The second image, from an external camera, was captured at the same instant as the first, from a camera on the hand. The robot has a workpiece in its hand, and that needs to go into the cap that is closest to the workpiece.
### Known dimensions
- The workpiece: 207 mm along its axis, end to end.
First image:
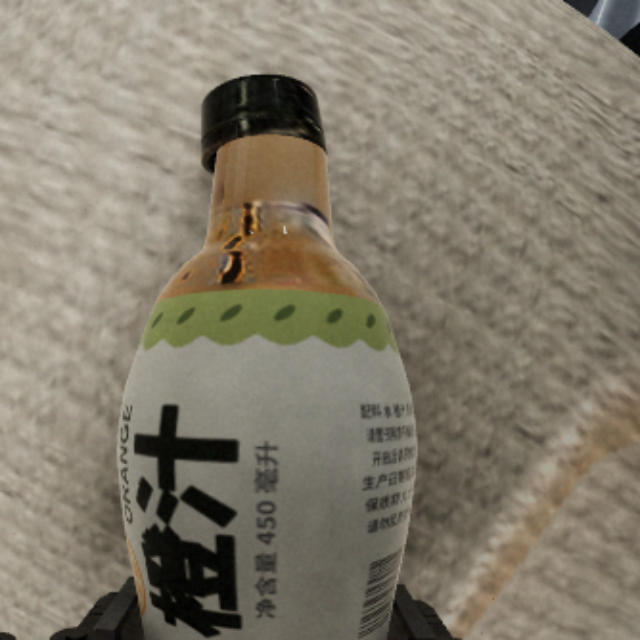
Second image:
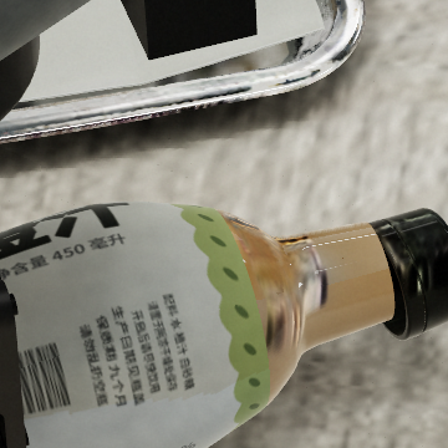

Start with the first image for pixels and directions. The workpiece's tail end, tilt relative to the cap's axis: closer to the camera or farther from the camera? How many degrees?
Closer, 1 degree

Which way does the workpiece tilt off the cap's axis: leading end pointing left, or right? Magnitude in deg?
Right, 6 degrees

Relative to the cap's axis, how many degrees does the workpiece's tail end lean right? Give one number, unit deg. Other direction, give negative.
-6

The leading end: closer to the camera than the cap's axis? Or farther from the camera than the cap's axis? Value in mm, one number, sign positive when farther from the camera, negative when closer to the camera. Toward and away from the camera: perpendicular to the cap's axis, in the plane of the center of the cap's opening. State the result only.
-7.0

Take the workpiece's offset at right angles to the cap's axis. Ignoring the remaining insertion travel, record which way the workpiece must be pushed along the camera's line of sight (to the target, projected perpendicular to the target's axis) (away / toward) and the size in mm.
Away, 7.0 mm

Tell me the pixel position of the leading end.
[271, 156]

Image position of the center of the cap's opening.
[264, 160]

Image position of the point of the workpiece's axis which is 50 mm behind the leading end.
[268, 357]

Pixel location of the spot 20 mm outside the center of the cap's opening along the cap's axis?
[270, 232]

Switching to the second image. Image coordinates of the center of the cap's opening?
[382, 283]

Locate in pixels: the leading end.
[377, 270]

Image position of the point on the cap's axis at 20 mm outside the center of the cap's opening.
[311, 308]

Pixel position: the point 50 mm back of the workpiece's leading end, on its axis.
[191, 320]

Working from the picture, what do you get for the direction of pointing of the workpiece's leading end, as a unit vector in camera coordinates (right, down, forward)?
[0.94, -0.26, 0.24]

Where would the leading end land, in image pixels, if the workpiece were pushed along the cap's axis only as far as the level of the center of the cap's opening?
[384, 268]

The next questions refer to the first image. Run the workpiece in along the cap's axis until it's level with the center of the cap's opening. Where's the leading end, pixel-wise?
[270, 149]

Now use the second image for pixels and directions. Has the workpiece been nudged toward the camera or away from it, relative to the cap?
Toward it

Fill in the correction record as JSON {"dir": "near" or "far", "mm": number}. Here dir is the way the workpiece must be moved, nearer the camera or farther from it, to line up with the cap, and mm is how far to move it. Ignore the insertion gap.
{"dir": "far", "mm": 6.2}

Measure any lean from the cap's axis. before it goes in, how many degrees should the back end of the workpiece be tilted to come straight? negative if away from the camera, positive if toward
+3°
